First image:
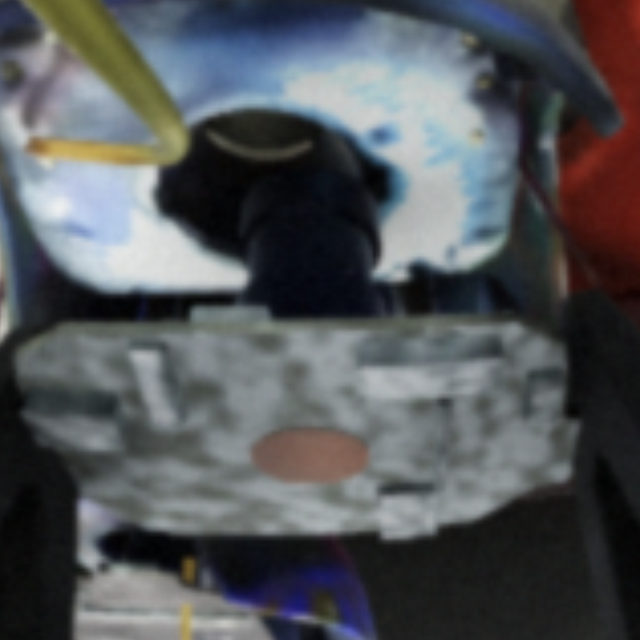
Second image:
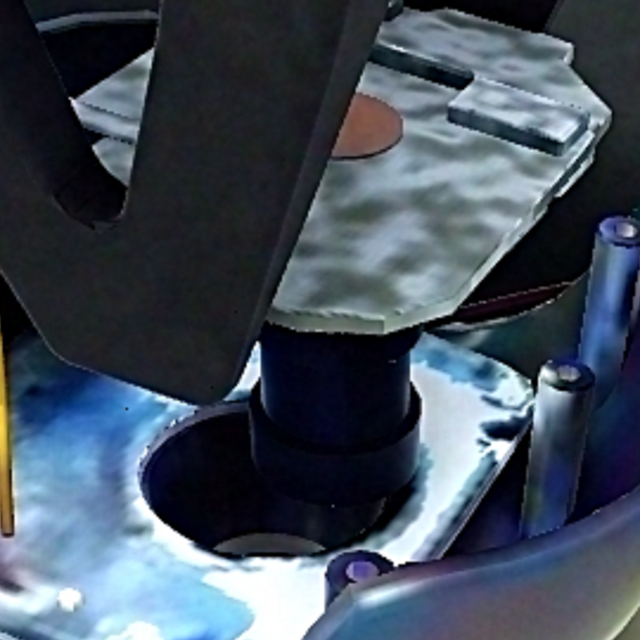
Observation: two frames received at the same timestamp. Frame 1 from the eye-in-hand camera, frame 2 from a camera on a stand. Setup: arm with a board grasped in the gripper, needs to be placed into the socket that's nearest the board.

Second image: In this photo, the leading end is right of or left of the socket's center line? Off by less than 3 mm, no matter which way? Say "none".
Right
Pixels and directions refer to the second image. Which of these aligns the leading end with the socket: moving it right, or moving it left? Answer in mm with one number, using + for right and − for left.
-6.5
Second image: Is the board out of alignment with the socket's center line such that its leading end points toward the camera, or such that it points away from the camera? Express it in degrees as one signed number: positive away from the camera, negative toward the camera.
1
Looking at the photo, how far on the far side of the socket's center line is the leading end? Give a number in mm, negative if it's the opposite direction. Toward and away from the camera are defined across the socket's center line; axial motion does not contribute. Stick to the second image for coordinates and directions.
2.6
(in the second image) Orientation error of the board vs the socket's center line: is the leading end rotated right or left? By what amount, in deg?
Right, 1 degree
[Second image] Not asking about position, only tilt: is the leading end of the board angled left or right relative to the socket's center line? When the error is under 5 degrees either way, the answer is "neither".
neither
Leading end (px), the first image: (310, 213)
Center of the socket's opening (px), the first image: (260, 188)
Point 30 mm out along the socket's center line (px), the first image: (251, 405)
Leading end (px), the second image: (336, 456)
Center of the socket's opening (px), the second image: (267, 474)
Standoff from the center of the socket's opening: 0.3 mm
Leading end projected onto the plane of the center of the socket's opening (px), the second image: (336, 459)
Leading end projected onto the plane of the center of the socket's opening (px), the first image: (310, 212)
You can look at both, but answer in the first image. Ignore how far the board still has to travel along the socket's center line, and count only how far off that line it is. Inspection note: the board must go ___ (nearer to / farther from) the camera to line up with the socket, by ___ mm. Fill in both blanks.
Nearer to, 3.8 mm
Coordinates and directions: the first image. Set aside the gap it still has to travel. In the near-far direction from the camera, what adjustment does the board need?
Move it nearer the camera.
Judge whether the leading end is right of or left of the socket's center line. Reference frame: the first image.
Right
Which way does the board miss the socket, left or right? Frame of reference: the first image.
right
